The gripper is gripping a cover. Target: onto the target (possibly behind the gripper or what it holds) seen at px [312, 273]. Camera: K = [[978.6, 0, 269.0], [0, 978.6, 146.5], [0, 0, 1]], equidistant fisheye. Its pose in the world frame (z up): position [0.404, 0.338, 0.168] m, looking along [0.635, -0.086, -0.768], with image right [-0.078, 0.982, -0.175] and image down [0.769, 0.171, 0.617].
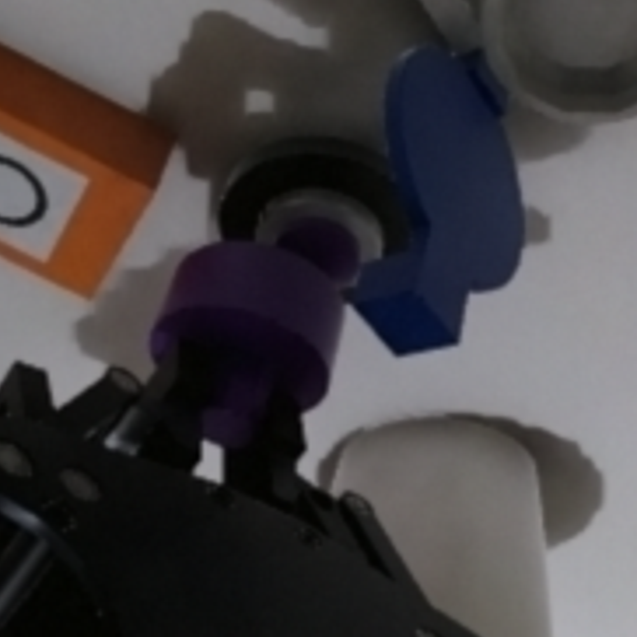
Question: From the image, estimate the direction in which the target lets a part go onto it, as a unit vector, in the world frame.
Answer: [0.00, 0.00, -1.00]

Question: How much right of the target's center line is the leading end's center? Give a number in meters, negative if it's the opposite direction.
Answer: -0.0100

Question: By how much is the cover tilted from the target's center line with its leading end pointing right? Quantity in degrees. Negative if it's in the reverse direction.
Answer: 2.6

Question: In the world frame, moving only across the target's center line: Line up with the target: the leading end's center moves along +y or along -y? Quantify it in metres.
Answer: +y, 0.0101 m

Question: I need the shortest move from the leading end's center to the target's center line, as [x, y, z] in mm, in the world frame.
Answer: [-0.6, 10.1, 0.0]

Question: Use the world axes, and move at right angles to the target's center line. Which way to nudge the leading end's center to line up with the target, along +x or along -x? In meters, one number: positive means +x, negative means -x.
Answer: -0.0006
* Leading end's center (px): x=258, y=301
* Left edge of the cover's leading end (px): x=173, y=278
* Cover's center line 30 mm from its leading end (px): x=222, y=415
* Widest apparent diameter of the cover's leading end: 177 px
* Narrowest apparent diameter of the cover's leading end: 110 px
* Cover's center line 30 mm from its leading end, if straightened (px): x=230, y=413
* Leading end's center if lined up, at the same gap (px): x=305, y=308
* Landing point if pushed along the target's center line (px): x=267, y=267
